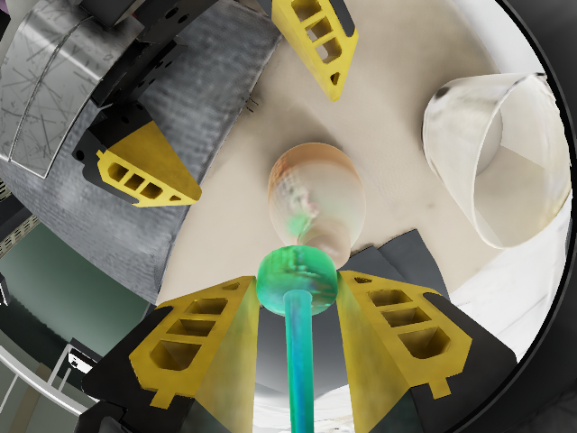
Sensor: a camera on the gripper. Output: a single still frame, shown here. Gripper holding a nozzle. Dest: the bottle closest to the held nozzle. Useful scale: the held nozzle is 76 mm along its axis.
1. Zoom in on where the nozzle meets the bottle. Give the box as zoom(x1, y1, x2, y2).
zoom(70, 93, 410, 433)
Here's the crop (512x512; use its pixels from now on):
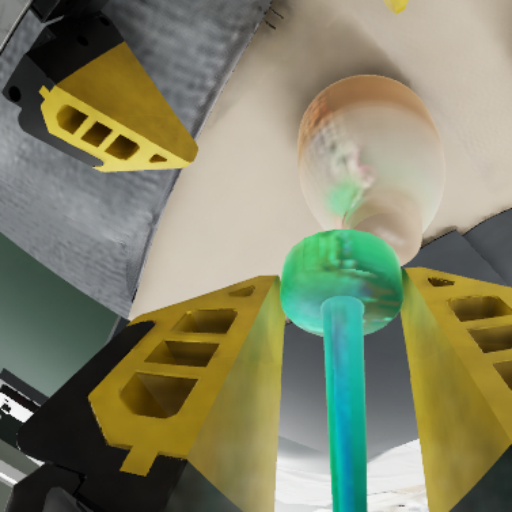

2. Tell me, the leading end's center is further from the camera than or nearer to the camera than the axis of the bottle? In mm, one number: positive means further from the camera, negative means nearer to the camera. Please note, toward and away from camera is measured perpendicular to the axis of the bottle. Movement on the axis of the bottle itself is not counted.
-7.8

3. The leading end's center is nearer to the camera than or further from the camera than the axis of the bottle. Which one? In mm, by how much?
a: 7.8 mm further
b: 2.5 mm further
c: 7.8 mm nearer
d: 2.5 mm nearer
c

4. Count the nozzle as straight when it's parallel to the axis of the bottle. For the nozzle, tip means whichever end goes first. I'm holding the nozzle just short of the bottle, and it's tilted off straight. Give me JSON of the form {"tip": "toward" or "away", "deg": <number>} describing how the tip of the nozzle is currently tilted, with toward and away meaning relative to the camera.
{"tip": "toward", "deg": 4}

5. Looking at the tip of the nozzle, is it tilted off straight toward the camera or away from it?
Toward
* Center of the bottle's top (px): (385, 243)
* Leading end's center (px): (341, 271)
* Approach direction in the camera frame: [0.01, -0.51, 0.86]
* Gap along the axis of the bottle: 19.4 mm
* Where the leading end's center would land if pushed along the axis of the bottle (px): (340, 228)
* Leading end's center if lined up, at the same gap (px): (392, 286)
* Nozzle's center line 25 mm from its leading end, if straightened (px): (342, 346)
